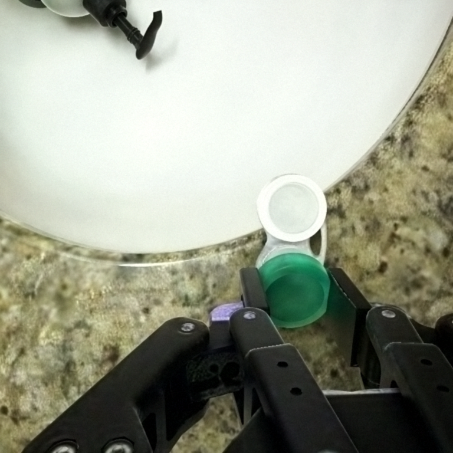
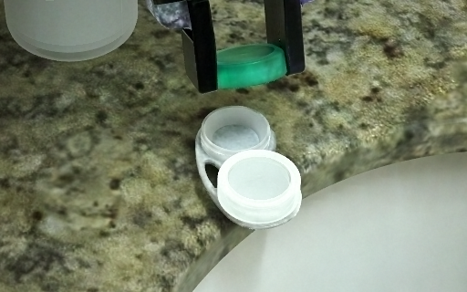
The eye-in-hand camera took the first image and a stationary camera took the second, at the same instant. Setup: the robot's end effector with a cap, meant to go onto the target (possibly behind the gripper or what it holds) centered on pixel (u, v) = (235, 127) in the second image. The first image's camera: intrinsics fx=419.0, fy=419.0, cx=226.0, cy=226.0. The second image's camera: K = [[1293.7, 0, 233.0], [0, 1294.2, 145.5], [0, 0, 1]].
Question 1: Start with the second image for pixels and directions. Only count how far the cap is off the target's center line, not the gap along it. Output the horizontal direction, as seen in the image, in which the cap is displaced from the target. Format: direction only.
right
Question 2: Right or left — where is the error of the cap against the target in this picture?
Right
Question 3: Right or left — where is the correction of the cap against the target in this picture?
Left
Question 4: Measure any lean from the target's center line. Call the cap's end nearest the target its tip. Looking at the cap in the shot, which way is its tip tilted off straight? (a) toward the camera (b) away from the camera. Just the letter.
a
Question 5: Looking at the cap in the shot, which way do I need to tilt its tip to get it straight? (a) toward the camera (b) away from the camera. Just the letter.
b
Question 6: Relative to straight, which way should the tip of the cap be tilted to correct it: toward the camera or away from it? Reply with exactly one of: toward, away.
away
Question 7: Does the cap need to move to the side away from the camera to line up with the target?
No
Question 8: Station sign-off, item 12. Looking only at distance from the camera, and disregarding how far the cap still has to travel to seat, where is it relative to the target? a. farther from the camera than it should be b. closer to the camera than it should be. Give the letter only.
a
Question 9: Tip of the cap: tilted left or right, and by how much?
Right by 10°
